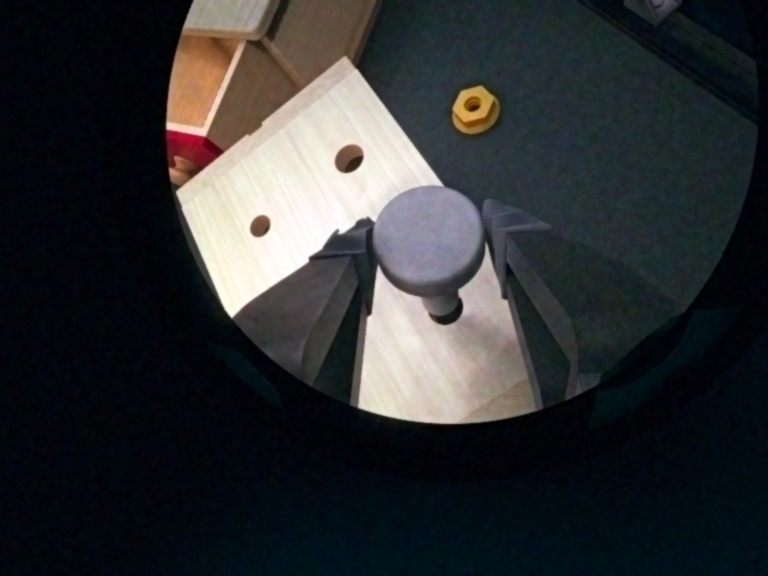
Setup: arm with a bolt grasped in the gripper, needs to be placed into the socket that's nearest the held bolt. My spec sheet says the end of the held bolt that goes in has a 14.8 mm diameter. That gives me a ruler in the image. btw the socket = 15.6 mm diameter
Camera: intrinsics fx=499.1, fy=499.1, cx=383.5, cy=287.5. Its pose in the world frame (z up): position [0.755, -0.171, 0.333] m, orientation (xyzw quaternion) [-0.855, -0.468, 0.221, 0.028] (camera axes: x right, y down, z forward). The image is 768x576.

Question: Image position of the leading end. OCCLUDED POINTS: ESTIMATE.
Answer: (440, 298)
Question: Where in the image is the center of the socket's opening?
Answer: (445, 307)
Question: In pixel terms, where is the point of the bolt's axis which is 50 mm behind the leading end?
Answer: (428, 239)
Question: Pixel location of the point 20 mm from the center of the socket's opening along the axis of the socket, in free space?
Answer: (432, 296)
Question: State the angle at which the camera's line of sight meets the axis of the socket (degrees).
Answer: 19°
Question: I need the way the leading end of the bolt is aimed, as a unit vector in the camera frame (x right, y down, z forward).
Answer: [0.17, 0.38, 0.91]
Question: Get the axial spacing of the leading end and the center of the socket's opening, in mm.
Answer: 19.1 mm
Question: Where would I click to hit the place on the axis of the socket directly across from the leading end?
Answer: (433, 296)
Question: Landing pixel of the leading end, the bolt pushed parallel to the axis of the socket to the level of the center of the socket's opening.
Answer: (451, 309)
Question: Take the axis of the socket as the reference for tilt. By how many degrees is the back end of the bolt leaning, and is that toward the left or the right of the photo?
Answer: 11°, toward the right.
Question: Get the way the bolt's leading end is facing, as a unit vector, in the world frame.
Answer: [0.01, -0.22, -0.98]
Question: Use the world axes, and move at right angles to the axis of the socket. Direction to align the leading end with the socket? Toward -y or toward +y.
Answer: -y
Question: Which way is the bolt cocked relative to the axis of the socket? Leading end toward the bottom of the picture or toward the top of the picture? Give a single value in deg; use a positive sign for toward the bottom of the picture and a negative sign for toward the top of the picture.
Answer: 7
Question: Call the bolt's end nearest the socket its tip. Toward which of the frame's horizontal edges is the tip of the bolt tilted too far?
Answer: Toward the bottom edge
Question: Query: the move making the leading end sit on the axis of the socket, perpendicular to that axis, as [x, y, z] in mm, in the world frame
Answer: [-2.3, -1.8, 0.0]
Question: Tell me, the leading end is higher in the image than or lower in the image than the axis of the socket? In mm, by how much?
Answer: lower, 1.1 mm
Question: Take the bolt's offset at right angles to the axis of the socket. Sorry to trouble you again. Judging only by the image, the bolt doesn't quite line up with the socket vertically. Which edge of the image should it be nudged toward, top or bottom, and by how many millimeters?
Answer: Top, 1.1 mm
